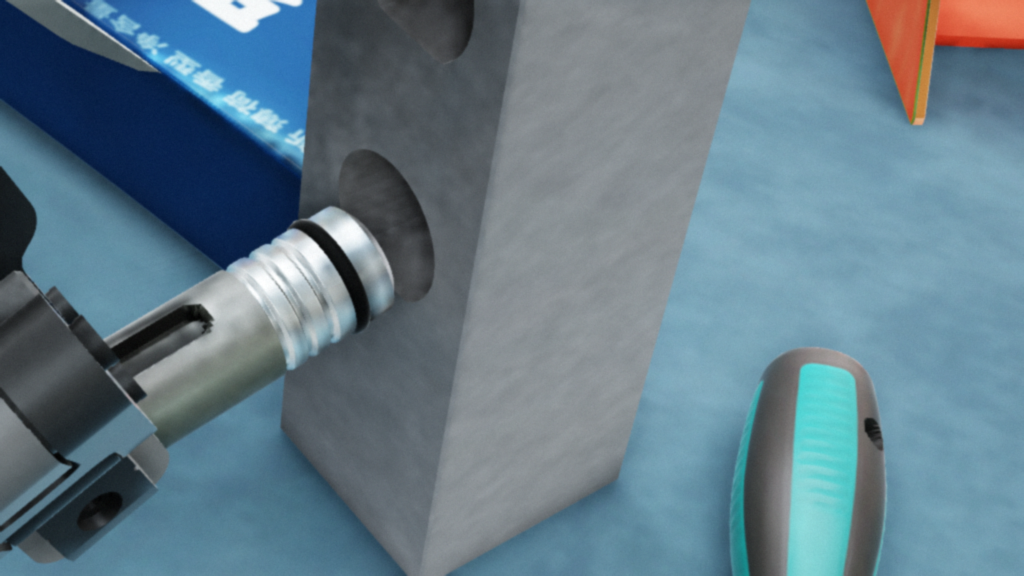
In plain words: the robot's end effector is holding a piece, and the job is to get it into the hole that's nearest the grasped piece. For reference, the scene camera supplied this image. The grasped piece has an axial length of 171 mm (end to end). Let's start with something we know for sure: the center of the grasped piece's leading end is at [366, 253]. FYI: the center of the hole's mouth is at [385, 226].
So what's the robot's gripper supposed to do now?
Tilt the piece's back end 7° toward the top of the picture and 8° nearer to the camera, pivoting on its leading end. Move the piece 2.5 mm toward the top of the picture and 3.1 mm nearer to the camera. Then push it straight in.
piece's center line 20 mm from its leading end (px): [252, 322]
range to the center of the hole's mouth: 28.8 cm
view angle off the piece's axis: 71°
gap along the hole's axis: 3.0 mm
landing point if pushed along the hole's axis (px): [383, 246]
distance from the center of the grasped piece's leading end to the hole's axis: 4.0 mm
